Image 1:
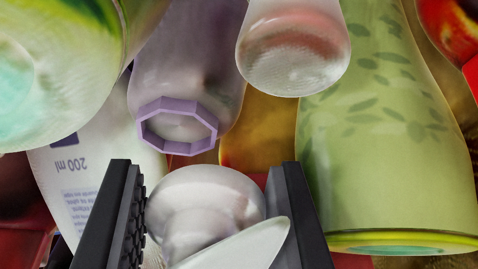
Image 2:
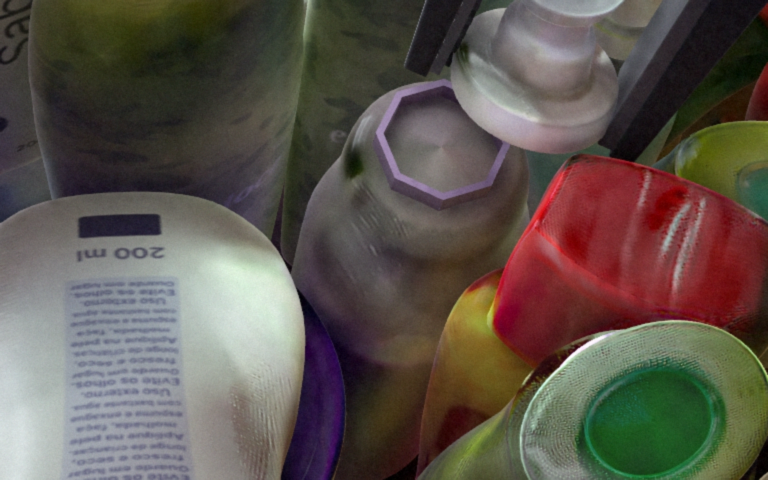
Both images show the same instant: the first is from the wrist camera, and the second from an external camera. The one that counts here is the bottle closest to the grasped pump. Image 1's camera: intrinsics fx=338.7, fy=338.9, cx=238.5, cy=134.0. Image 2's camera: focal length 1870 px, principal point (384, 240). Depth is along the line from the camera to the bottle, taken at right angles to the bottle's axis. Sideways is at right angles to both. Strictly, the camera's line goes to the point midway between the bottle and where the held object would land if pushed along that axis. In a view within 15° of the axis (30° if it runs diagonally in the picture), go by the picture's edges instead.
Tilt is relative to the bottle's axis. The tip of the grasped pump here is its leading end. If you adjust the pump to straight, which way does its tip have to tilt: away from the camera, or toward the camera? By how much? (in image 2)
Away from the camera, 20 degrees
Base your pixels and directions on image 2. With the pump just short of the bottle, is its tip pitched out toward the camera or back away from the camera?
Out toward the camera
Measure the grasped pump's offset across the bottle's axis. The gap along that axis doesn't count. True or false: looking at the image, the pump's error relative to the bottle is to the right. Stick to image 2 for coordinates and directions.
True
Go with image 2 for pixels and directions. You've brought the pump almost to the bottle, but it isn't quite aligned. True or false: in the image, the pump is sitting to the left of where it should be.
False
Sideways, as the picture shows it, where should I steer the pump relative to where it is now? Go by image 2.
Further left
